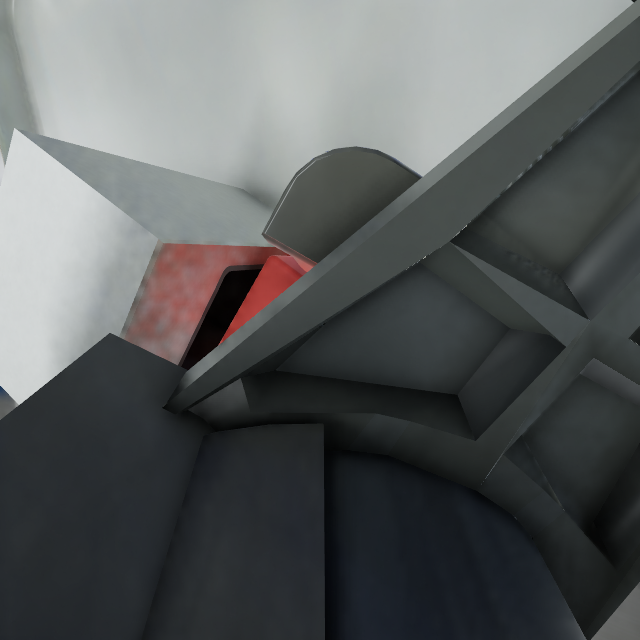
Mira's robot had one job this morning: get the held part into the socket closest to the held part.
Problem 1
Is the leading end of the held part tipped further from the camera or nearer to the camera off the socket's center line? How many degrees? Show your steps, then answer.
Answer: Leading end at (269, 300)
10 mm back along its center line: (292, 318)
If it were straight, that would be at (292, 318)
The difference has a component of 0.3 px further from the camera
At about 0.91 px/mm, that's 0.3 / 0.91 = 0.3 mm
Its rear end leans asin(0.3 / 10) = 2° that way, so its leading end points nearer to the camera
Answer: Nearer, 2°
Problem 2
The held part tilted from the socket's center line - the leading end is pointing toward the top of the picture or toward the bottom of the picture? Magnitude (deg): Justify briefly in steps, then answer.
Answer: Leading end at (269, 300)
10 mm back along its center line: (292, 318)
If it were straight, that would be at (292, 318)
The difference has a component of 0.3 px toward the bottom of the picture
At about 3.11 px/mm, that's 0.3 / 3.11 = 0.1 mm
Its rear end leans asin(0.1 / 10) = 1° that way, so its leading end points toward the top of the picture
Answer: Up, 1°
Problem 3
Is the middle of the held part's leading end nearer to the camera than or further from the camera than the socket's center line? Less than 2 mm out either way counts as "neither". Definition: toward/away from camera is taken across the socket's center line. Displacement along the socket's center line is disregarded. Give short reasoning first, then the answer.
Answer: Leading end at (269, 300), socket at (239, 317)
Gap along the axis ≈ 2.8 mm
Pushed straight in, it lands at (262, 295)
Its miss has a component of 4.5 px further from the camera
Scale that way ≈ 1.2 px/mm
Offset = 4.5 / 1.2 = 3.8 mm
Answer: Further
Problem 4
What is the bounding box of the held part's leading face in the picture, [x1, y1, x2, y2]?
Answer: [210, 252, 318, 355]
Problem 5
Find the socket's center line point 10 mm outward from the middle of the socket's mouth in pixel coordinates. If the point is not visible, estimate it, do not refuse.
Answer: (263, 336)
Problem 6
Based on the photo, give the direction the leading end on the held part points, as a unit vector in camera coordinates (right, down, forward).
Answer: [-0.78, -0.59, 0.21]
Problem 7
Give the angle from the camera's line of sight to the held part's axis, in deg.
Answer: 71°
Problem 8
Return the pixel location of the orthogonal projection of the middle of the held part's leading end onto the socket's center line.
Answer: (246, 322)
